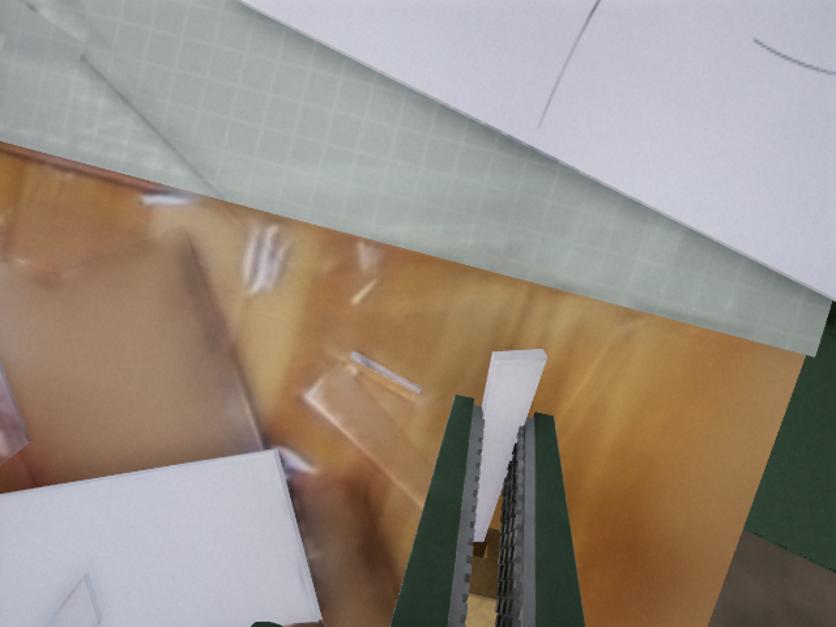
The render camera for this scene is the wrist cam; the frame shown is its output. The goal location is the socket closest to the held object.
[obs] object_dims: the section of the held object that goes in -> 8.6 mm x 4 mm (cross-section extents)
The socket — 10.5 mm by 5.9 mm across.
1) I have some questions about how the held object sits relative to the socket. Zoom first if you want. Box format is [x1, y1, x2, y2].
[400, 440, 560, 600]
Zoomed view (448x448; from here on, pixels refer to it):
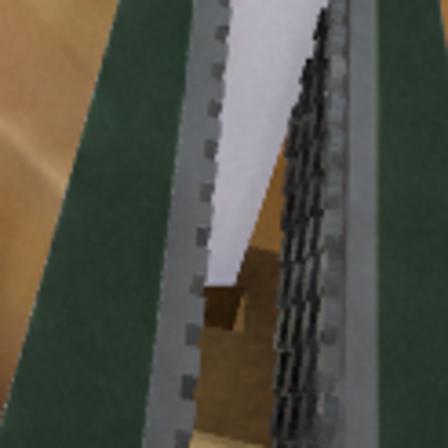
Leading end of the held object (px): [196, 272]
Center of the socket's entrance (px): [188, 296]
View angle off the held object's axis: 48 degrees
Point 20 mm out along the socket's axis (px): [236, 128]
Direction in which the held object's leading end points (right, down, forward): [-0.16, 0.88, 0.44]
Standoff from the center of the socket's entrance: 1 mm
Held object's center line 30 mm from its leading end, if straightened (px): [269, 14]
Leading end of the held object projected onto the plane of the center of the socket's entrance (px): [194, 278]
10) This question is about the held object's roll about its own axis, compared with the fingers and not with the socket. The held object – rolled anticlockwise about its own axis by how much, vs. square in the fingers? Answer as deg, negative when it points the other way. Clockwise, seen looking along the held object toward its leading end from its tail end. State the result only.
14
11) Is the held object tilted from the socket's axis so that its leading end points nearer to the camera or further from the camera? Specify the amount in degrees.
0 degrees
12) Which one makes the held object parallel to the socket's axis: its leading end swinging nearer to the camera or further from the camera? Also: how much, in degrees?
0 degrees
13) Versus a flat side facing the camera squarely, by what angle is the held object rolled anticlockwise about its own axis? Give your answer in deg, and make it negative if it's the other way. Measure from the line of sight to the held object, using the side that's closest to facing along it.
20
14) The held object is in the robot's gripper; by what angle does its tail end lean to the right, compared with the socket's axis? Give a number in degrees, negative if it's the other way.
-1
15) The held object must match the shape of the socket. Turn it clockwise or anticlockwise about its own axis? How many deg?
Clockwise, 14 degrees
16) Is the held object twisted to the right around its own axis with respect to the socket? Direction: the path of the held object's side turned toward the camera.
Yes
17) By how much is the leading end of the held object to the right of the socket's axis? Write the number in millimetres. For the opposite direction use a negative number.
0
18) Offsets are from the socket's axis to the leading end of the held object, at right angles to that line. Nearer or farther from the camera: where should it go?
nearer
